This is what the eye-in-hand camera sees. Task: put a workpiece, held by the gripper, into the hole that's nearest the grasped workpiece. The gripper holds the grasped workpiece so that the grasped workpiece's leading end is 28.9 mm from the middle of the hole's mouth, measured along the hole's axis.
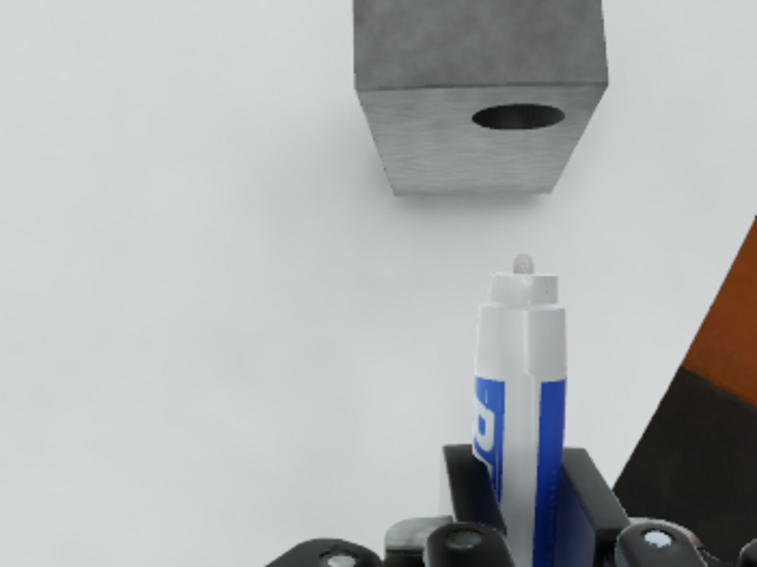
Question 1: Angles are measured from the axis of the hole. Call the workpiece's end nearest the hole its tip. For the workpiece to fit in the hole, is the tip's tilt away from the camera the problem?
No
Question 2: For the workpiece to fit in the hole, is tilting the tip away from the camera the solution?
Yes
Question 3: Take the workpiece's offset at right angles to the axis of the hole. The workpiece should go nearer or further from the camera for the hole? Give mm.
Further, 11.6 mm.
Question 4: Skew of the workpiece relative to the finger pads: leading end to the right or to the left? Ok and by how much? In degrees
left, 1°
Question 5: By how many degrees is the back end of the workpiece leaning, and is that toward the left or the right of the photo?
3°, toward the left.
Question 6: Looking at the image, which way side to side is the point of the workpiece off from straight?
Right
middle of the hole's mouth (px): (518, 117)
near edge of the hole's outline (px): (517, 103)
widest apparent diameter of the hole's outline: 94 px
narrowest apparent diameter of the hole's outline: 26 px
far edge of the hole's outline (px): (519, 130)
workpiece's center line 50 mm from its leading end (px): (515, 521)
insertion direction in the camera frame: [-0.02, -1.00, -0.05]
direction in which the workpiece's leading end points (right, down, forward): [0.00, -0.98, -0.20]
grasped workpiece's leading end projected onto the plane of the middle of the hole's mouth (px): (516, 100)
